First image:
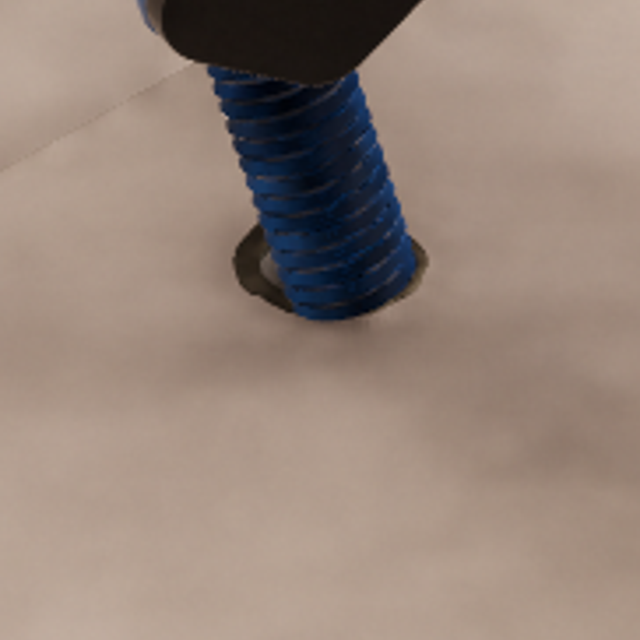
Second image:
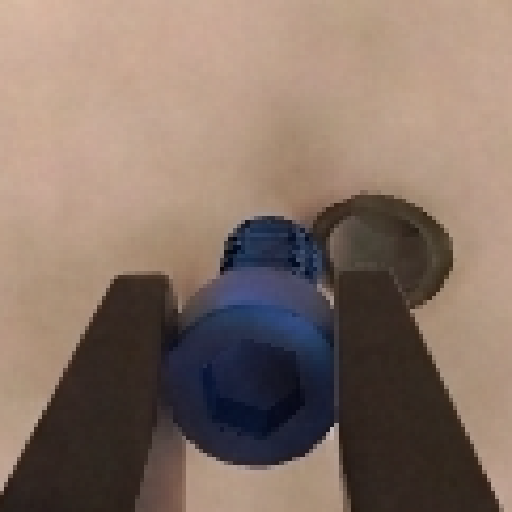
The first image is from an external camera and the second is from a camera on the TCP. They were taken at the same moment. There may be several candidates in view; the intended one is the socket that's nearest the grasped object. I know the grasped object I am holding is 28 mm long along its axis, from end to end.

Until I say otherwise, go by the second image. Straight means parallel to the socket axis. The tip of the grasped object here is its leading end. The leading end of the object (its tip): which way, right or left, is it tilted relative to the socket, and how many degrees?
Left, 5°
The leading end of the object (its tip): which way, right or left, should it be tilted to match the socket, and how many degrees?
Right, 5°
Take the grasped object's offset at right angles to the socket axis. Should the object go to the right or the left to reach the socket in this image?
The right
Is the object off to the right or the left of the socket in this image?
The left
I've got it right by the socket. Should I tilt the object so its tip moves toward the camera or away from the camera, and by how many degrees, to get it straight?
Tip toward the camera, 18°
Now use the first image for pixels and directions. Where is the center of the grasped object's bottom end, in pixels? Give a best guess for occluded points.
(353, 282)
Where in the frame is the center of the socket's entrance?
(330, 260)
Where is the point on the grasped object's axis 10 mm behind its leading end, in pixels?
(305, 142)
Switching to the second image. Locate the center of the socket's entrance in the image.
(378, 255)
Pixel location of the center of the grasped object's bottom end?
(271, 259)
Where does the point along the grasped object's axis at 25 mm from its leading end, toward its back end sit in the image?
(257, 370)
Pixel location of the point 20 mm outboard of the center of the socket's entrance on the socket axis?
(337, 399)
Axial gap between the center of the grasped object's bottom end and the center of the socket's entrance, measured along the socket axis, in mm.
4.1 mm
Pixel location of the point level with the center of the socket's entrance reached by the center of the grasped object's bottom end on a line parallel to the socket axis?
(281, 233)
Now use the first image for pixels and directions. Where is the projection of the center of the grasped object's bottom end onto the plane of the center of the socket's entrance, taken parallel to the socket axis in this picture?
(351, 337)
